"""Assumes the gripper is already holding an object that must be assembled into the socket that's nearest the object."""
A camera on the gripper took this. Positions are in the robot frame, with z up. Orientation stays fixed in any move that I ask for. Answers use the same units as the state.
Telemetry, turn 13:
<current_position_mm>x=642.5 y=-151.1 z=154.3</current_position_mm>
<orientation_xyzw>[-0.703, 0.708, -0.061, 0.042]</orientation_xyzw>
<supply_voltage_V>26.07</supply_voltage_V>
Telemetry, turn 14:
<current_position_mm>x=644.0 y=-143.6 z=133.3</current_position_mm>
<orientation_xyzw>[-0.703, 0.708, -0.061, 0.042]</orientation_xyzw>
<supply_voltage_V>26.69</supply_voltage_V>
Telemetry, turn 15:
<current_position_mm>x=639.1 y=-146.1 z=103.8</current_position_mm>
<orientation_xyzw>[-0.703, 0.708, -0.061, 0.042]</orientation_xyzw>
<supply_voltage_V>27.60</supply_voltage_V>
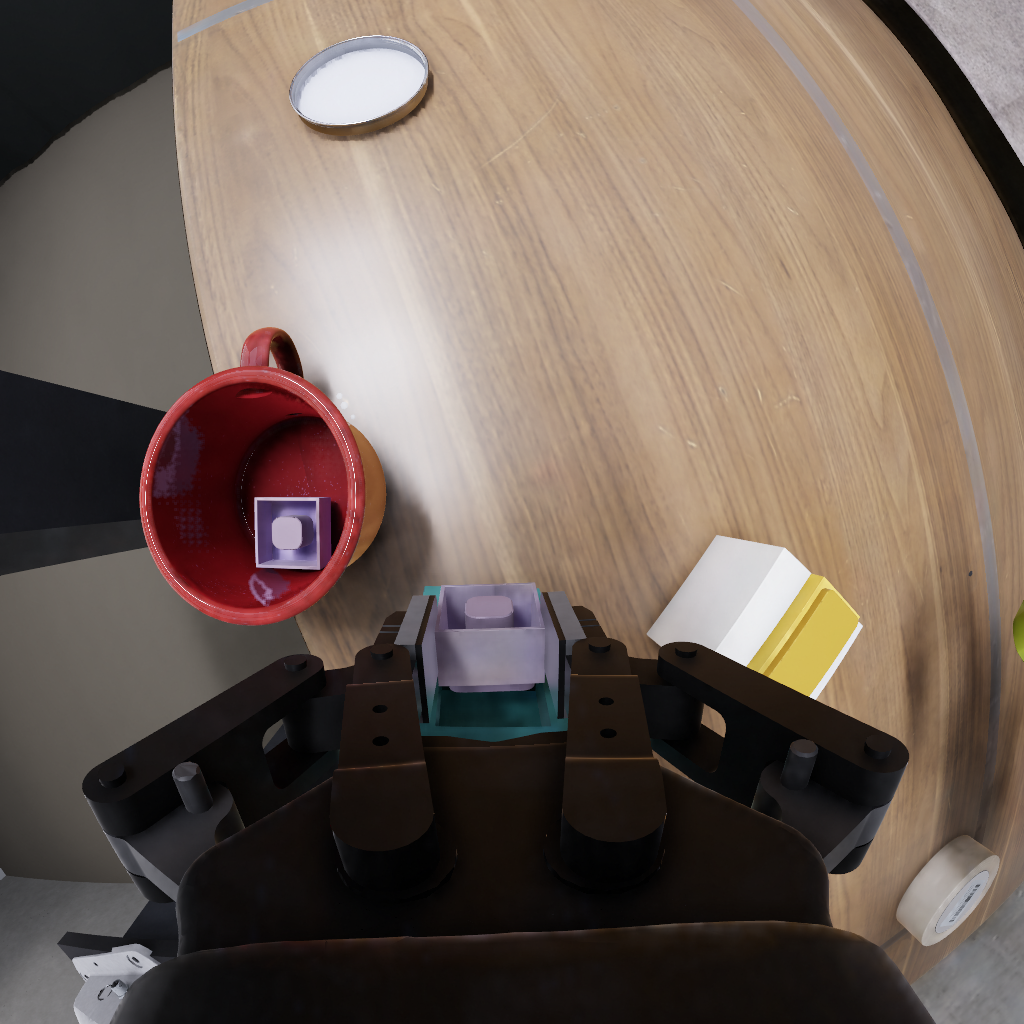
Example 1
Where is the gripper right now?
x=639.1 y=-146.1 z=103.8
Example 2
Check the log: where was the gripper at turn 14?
x=644.0 y=-143.6 z=133.3
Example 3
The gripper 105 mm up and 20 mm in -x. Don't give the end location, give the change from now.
x=-20.0 y=0.0 z=105.0
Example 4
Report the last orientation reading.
[-0.703, 0.708, -0.061, 0.042]
